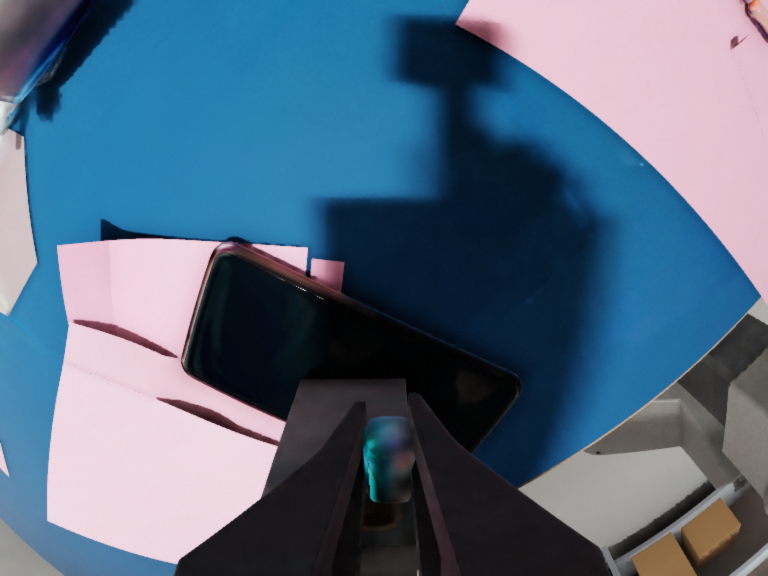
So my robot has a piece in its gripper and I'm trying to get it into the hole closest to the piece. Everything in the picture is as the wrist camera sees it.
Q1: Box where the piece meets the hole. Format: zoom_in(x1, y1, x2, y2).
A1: zoom_in(300, 386, 490, 576)
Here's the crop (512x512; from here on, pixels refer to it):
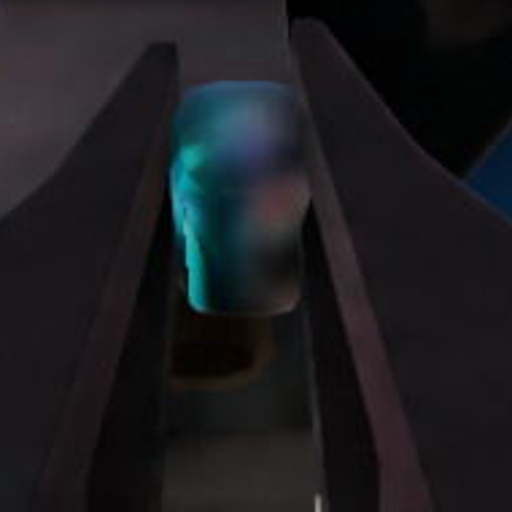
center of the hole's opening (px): (192, 321)
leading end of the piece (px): (243, 277)
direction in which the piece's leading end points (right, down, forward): [0.02, 0.92, 0.40]
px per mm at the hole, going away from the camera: 6.5

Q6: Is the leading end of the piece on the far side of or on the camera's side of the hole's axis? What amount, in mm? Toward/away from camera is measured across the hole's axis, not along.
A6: 5 mm to the far side

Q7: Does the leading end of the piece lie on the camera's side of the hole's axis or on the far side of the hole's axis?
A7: far side

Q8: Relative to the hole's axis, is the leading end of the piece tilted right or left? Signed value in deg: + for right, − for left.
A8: 0

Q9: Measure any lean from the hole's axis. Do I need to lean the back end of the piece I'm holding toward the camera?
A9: No.

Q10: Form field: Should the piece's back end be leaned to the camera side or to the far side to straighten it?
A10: The back end should be leaned 4° to the far side.
